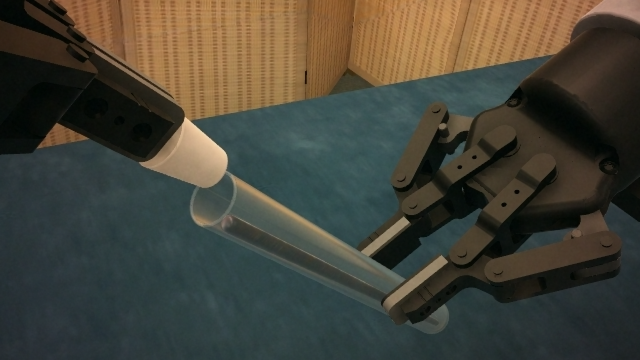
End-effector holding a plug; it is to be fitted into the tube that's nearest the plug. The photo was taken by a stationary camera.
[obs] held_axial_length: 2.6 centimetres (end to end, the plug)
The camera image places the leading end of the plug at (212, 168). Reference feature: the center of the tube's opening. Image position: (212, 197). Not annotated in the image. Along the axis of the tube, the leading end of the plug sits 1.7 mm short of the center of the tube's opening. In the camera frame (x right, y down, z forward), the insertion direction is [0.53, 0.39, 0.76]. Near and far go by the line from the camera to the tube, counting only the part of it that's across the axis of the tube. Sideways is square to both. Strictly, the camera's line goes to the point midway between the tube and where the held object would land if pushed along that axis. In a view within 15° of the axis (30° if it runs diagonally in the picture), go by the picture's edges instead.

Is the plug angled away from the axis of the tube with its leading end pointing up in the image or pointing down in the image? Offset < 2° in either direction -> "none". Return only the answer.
none
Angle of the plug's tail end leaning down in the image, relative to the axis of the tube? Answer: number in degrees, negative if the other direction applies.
1
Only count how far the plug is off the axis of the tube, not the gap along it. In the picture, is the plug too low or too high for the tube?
It's too high in the picture.
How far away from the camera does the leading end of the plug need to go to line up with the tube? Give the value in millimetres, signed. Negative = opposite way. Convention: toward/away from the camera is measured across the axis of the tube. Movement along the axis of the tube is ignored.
-6
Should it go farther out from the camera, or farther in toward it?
Farther in toward the camera, 6 mm.
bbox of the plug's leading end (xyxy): [195, 148, 229, 188]
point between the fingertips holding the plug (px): (143, 119)
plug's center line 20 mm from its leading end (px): (171, 144)
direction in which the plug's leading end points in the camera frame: [0.53, 0.37, 0.76]
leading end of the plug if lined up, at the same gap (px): (208, 195)
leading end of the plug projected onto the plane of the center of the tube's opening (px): (215, 170)
